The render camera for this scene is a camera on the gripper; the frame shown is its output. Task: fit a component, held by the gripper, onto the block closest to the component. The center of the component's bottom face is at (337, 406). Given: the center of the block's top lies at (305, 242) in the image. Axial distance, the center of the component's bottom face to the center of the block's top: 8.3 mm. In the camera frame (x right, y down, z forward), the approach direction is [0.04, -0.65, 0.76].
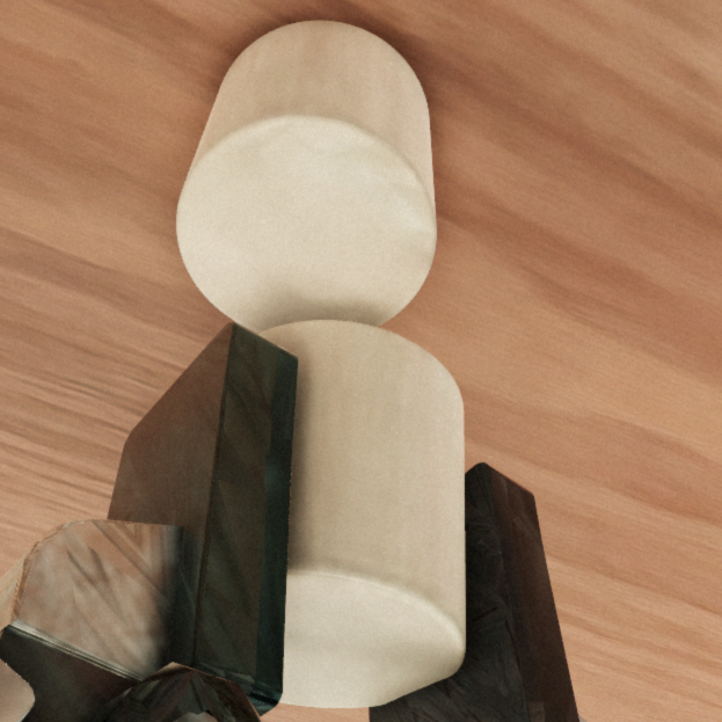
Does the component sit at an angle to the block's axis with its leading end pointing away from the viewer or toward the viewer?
toward

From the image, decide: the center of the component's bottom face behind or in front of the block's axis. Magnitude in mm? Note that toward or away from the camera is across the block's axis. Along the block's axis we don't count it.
16 mm behind

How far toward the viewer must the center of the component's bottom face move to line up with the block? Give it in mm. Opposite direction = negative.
16

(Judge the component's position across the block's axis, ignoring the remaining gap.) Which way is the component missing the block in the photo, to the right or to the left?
It's missing it to the right.

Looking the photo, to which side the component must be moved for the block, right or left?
Left

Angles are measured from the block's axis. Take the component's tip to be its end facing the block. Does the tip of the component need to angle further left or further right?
Further left

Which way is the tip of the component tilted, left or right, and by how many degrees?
Right, 2 degrees

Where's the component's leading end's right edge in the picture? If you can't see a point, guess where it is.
(462, 420)

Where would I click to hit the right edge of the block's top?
(436, 254)

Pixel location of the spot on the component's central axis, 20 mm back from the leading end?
(321, 557)

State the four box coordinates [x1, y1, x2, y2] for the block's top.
[175, 117, 437, 345]

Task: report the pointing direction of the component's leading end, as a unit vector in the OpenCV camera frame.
[0.08, -0.75, 0.65]

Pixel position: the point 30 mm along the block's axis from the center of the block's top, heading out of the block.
(283, 427)

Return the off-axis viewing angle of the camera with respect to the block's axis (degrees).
31

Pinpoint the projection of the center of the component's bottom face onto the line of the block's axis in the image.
(300, 284)

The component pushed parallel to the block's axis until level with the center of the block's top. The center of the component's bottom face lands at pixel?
(339, 361)
